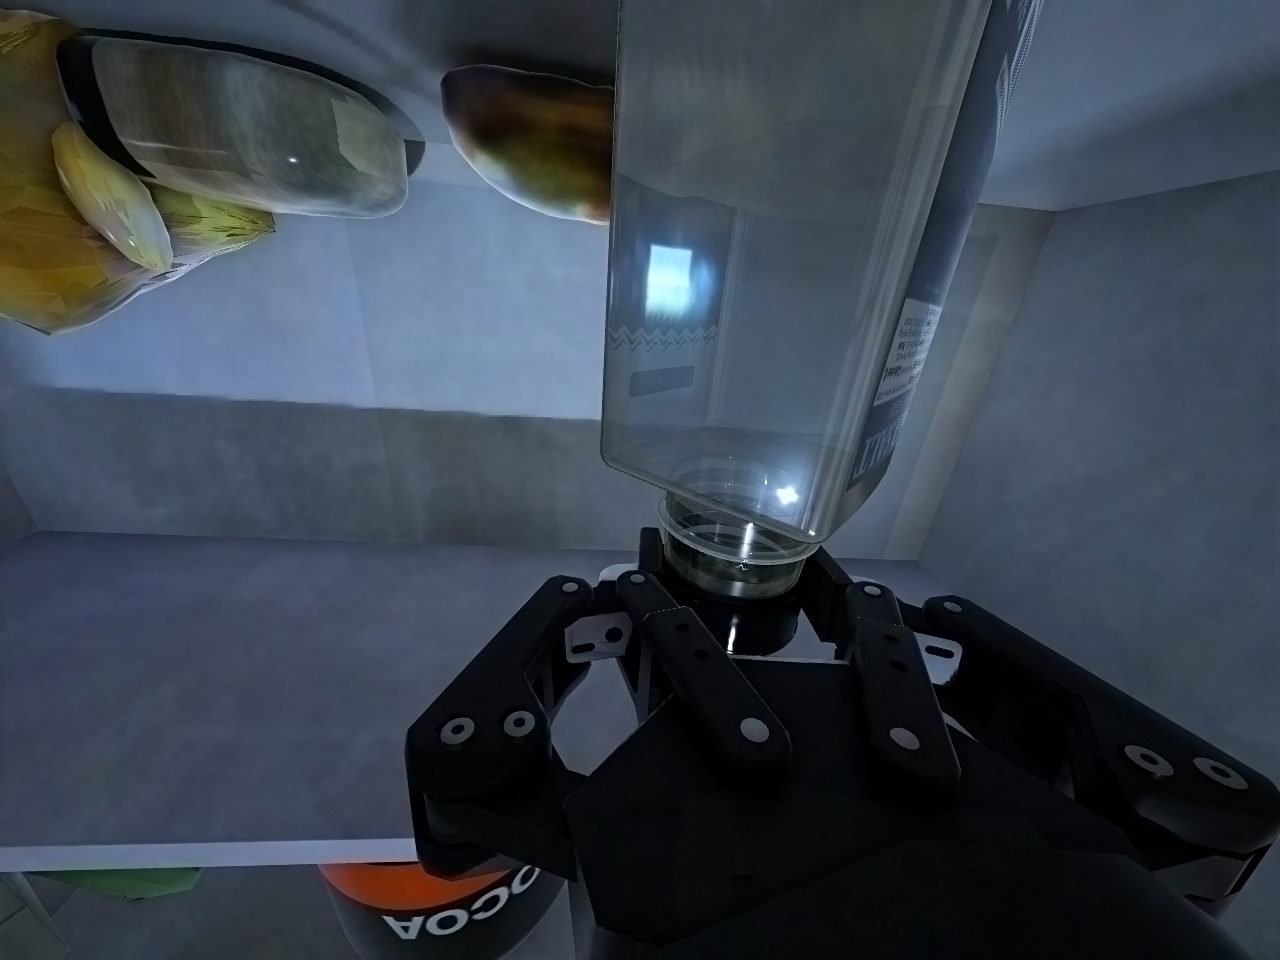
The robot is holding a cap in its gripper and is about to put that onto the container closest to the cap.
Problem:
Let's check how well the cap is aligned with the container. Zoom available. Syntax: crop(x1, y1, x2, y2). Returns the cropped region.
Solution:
crop(610, 440, 890, 720)
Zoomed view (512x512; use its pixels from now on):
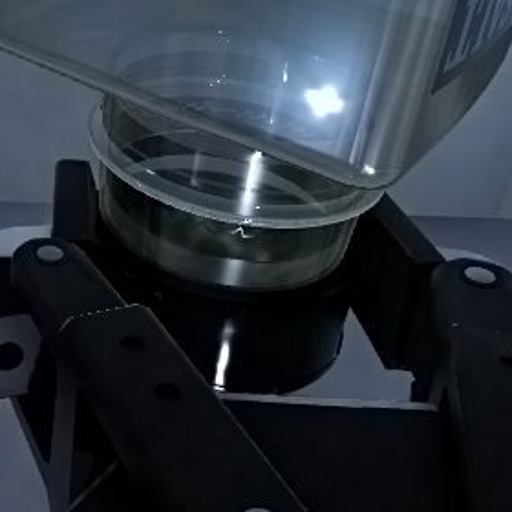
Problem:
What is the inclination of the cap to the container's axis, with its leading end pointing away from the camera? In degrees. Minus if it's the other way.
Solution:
5
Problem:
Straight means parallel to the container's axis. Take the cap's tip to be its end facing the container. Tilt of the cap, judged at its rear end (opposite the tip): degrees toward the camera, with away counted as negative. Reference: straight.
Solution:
5°
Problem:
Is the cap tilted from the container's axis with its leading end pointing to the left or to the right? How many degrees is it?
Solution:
Left, 1°
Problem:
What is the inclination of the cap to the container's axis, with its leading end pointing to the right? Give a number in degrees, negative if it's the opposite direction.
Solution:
-1
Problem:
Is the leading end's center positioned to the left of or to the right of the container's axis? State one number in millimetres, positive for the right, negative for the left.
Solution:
0.2
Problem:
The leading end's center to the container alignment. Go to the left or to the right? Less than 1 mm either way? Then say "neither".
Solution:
neither
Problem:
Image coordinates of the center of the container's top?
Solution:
(219, 211)
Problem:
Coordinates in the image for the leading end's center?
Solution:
(217, 226)
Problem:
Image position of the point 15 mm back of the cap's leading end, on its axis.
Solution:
(206, 290)
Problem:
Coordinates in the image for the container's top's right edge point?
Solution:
(347, 240)
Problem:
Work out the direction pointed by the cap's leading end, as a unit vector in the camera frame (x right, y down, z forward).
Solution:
[0.08, -0.95, -0.31]
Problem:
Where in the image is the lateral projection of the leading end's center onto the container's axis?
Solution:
(216, 226)
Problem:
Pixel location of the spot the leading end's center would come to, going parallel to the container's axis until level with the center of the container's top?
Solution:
(220, 212)
